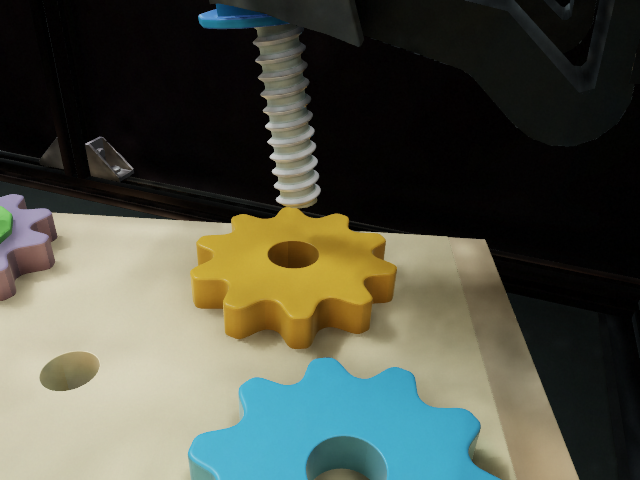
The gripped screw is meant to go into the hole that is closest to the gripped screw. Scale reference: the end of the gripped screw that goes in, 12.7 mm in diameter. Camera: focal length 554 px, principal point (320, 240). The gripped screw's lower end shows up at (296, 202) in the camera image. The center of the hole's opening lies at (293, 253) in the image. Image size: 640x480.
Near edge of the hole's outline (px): (293, 268)
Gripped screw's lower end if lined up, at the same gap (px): (294, 217)
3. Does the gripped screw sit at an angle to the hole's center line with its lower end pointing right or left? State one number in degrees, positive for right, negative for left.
8
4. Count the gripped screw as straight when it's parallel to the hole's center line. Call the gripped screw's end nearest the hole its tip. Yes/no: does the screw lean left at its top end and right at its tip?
yes
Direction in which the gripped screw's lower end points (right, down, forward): [0.10, 0.88, 0.47]
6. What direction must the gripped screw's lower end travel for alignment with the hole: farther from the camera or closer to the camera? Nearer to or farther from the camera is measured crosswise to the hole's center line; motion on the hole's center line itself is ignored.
Closer
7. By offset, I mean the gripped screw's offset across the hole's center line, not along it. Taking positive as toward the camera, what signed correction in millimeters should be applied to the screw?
+8.5 mm
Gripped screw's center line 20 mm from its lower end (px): (287, 129)
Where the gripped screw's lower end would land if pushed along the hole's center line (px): (296, 237)
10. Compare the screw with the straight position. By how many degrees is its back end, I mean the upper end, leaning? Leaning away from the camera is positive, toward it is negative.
+3°
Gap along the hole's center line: 11.0 mm
